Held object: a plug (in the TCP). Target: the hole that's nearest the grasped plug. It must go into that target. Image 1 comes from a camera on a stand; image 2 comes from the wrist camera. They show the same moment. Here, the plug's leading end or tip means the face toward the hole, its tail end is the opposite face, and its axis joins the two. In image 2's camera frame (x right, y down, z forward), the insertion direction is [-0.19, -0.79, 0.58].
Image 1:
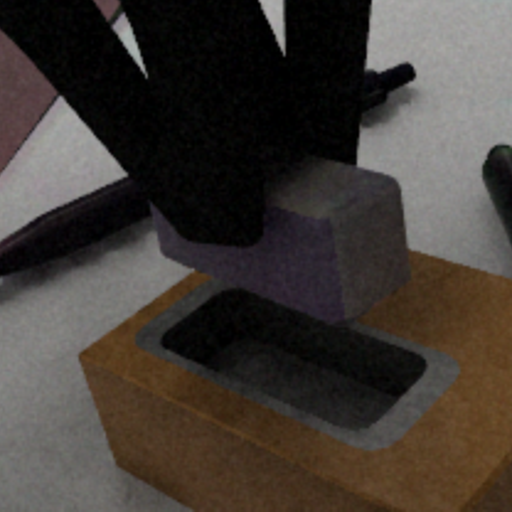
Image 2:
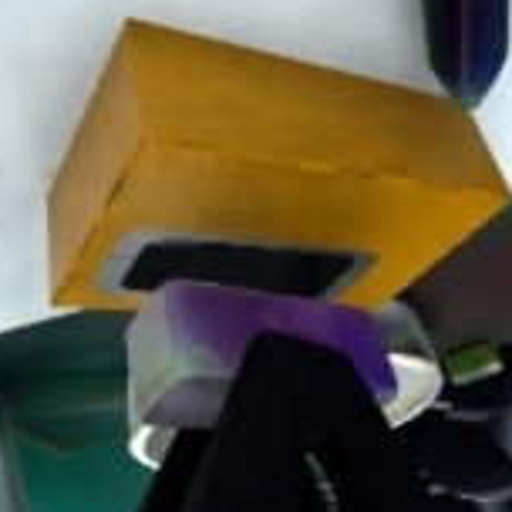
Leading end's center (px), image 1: (281, 275)
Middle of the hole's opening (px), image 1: (287, 351)
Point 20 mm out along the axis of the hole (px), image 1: (257, 227)
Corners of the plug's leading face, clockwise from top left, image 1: (159, 263), (233, 225), (417, 288), (341, 338)
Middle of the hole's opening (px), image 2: (242, 272)
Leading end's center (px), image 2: (253, 313)
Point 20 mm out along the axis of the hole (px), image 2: (268, 389)
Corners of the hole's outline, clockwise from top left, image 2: (150, 236), (362, 257), (314, 301), (115, 289)
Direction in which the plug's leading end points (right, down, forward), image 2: [-0.20, -0.73, 0.66]
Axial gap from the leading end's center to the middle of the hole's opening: 9.5 mm
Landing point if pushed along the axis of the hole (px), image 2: (241, 259)
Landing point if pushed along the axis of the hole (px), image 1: (294, 330)
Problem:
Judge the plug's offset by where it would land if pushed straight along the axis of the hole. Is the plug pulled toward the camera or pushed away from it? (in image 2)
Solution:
pulled
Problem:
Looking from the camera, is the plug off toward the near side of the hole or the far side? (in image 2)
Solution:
Near side
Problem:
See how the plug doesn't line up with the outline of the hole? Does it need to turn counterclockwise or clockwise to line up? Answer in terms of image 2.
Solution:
counterclockwise
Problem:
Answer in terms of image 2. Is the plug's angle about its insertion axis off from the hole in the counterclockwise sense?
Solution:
No.
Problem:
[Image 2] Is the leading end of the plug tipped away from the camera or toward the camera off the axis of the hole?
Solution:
Away
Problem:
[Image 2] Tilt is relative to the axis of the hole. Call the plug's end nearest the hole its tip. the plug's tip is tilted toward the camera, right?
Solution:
no
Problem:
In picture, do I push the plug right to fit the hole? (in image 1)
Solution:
No
